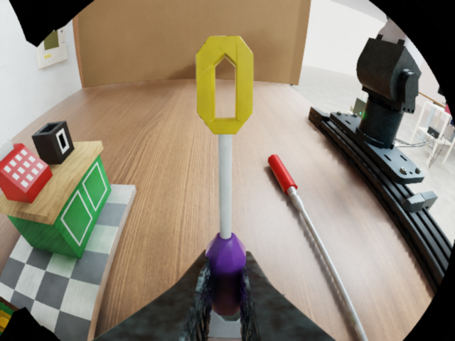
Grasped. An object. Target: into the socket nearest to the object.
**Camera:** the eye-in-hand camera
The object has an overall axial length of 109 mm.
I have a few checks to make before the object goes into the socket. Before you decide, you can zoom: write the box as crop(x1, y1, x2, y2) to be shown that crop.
crop(180, 211, 310, 341)
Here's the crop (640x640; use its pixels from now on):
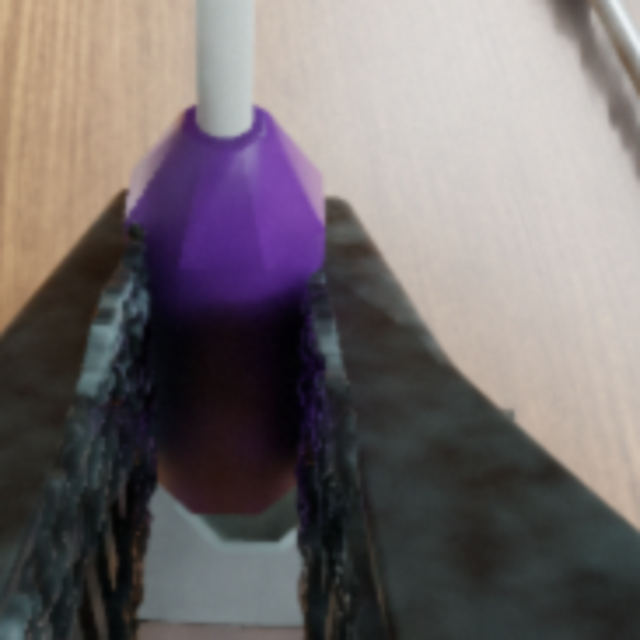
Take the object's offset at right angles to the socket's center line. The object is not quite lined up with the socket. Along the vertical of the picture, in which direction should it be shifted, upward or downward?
Upward
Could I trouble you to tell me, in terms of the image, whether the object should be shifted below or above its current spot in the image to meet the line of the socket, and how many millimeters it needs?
Above, 6.6 mm
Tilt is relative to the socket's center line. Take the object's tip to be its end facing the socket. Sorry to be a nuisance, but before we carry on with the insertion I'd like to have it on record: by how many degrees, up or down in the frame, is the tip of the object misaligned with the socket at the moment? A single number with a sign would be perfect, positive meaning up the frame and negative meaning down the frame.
-15°
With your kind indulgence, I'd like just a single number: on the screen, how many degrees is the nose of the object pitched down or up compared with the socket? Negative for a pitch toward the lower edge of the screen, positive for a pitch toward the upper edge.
-15°
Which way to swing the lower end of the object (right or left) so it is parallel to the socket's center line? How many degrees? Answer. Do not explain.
left, 3°
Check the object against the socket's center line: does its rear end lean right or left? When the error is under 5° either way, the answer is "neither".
neither
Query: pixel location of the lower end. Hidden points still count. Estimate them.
(227, 462)
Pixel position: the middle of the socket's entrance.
(251, 483)
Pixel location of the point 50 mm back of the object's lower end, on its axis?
(224, 75)
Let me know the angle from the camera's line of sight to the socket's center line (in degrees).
16°
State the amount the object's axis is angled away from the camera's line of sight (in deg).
32°
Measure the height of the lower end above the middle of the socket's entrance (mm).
31.5 mm
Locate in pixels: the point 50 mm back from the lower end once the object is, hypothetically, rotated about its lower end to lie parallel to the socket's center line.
(265, 227)
